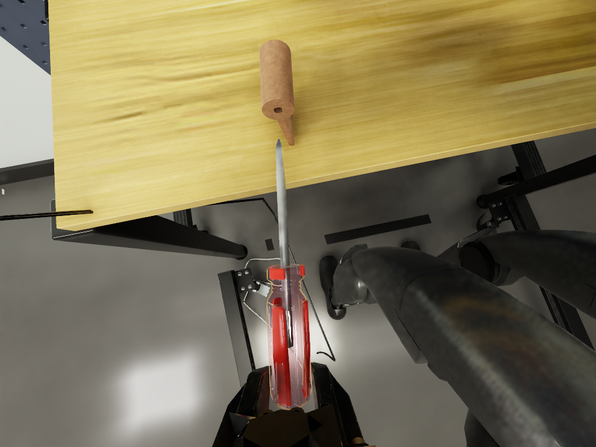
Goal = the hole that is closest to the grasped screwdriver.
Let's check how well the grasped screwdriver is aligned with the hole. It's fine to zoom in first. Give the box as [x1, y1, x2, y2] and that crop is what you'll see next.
[230, 70, 330, 170]
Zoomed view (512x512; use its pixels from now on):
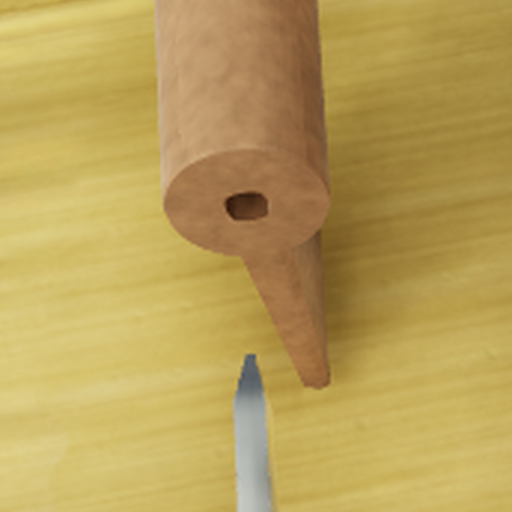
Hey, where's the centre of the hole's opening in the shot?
[247, 206]
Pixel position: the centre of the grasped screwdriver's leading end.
[250, 356]
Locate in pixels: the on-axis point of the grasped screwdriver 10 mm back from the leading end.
[254, 434]
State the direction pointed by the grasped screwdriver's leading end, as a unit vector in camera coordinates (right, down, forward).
[-0.05, -1.00, 0.05]
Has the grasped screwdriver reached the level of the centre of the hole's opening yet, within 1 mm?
No
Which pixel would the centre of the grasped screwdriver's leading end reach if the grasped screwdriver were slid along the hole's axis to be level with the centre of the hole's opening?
[242, 207]
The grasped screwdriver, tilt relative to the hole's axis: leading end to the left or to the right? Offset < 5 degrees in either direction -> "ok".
ok
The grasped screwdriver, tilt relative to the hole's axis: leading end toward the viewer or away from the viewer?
Toward
